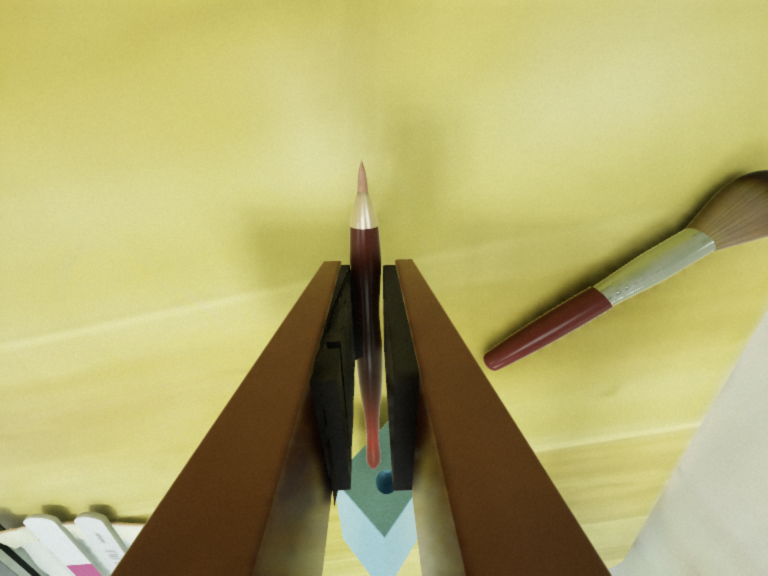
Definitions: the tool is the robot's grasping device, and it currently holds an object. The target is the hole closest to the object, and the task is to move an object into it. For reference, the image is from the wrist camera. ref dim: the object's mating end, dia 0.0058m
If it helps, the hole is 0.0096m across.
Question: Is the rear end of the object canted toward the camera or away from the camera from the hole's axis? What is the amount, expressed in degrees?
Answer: 0.8° toward
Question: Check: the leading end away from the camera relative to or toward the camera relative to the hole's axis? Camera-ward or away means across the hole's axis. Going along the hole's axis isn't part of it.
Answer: toward
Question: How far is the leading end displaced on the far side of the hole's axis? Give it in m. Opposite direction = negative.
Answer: -0.0042
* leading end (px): (374, 468)
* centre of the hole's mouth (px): (386, 481)
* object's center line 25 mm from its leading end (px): (372, 429)
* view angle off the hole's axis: 25.9°
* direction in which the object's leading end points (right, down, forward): [0.01, 0.88, 0.48]
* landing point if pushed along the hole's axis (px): (374, 493)
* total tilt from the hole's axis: 0.8°
